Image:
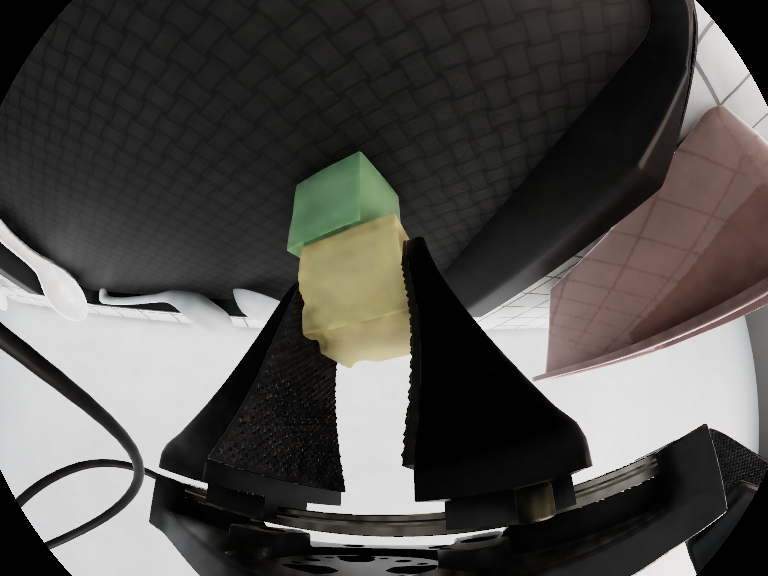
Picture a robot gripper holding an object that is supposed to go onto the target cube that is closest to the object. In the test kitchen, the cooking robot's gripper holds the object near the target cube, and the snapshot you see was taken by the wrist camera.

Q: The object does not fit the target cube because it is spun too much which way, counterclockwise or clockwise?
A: clockwise
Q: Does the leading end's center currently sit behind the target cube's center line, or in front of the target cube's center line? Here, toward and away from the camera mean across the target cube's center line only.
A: in front
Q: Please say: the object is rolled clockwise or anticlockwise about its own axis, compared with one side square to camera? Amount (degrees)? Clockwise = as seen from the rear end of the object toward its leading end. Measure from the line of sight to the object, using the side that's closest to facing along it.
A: anticlockwise, 22 deg
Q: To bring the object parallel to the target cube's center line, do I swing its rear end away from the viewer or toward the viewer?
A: away
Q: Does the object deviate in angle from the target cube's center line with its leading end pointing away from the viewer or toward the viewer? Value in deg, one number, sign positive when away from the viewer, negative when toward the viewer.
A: 10
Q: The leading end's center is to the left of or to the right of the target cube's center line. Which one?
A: right
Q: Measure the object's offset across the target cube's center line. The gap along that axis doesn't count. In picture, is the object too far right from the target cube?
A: Yes
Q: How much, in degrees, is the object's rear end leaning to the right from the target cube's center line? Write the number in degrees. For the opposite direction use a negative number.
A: 1
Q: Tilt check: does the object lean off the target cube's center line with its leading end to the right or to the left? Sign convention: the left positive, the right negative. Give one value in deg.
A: 1
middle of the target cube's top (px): (346, 256)
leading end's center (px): (366, 256)
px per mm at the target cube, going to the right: 2.5
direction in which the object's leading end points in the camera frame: [-0.09, -0.84, 0.54]
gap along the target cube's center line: 4.0 mm
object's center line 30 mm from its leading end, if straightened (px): (369, 337)
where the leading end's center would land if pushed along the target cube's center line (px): (366, 247)
